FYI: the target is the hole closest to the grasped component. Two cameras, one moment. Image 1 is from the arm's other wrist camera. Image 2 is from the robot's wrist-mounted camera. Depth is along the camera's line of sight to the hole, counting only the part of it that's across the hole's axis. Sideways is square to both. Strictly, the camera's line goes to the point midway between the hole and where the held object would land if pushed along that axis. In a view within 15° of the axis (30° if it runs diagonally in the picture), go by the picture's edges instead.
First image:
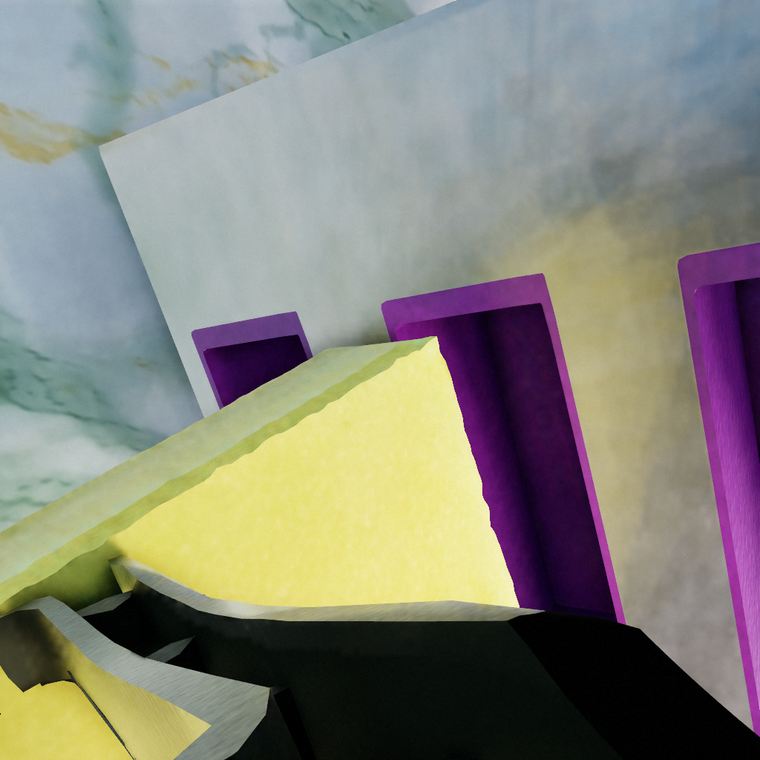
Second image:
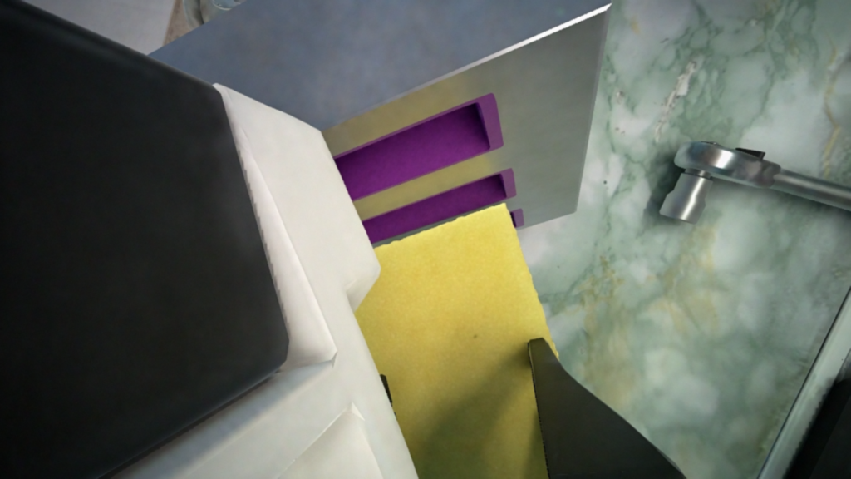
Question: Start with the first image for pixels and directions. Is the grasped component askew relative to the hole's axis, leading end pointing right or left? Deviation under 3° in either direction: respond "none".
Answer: Right
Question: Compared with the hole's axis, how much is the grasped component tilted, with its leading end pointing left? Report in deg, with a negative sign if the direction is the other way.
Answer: -8
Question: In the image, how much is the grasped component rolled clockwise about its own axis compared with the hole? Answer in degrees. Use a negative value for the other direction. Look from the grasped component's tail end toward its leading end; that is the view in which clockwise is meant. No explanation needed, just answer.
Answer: -1
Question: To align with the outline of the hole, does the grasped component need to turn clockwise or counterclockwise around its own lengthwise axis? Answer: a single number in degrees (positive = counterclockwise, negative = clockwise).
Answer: -1
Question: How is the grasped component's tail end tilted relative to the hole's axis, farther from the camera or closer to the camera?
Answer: Farther
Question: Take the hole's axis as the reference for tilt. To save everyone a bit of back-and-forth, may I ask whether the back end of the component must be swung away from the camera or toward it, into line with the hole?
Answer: Toward
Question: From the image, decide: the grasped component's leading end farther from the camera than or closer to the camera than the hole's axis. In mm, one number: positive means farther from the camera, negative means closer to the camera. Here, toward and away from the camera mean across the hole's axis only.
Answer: 6.1
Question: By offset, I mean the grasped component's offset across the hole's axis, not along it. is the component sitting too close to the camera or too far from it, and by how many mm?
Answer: too far from the camera, 6.1 mm
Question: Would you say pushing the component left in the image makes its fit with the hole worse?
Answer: Yes
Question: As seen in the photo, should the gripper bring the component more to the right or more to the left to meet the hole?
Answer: It should bring it more to the right.
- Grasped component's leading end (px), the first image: (452, 548)
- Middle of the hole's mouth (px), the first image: (523, 539)
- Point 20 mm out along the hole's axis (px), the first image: (467, 630)
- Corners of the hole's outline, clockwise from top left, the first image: (392, 322), (546, 302), (644, 739), (506, 710)
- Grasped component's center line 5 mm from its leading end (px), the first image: (432, 567)
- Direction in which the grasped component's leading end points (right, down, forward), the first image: [0.65, -0.42, 0.63]
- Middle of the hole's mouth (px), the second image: (412, 217)
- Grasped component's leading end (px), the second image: (422, 234)
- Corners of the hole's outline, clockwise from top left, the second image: (312, 238), (500, 172), (508, 197), (344, 252)
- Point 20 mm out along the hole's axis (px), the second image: (424, 268)
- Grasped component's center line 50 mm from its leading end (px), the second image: (460, 361)
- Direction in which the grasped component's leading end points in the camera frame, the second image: [-0.29, -0.95, 0.13]
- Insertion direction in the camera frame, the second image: [-0.22, -0.92, 0.32]
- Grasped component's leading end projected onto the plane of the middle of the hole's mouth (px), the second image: (419, 225)
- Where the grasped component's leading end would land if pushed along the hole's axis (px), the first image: (463, 533)
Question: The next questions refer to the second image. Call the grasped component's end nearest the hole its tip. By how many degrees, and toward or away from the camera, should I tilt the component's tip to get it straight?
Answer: 11 degrees, away from the camera.
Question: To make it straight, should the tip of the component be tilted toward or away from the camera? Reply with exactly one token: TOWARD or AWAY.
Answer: AWAY
